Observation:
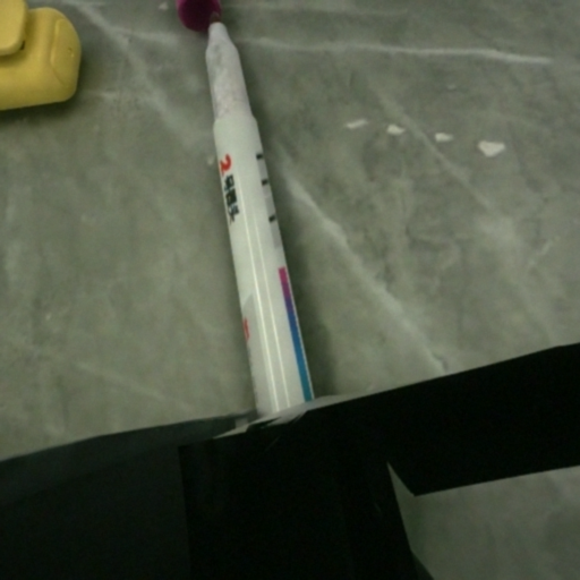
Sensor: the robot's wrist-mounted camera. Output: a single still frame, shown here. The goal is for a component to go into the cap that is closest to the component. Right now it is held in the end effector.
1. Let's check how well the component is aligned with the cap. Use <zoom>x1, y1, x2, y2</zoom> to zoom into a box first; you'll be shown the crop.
<zoom>160, 0, 300, 140</zoom>
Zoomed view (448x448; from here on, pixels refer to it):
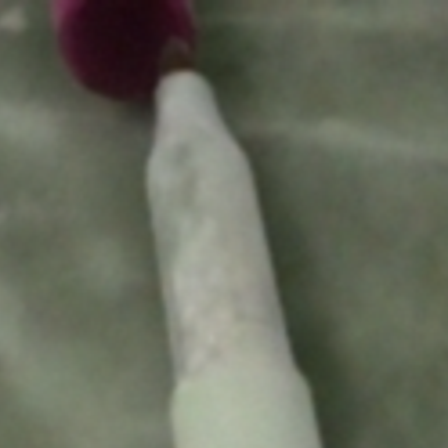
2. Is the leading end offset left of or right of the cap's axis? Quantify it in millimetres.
right, 4 mm
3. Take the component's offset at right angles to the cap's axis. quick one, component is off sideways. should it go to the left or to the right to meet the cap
to the left
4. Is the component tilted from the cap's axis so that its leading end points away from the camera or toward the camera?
away
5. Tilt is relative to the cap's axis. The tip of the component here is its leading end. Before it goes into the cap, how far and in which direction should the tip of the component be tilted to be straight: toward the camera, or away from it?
2° toward the camera
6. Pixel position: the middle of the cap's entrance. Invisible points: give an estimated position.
[128, 43]
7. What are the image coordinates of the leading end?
[174, 43]
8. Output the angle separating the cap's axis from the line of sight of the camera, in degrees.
40°
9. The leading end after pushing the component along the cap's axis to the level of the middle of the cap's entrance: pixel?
[172, 35]
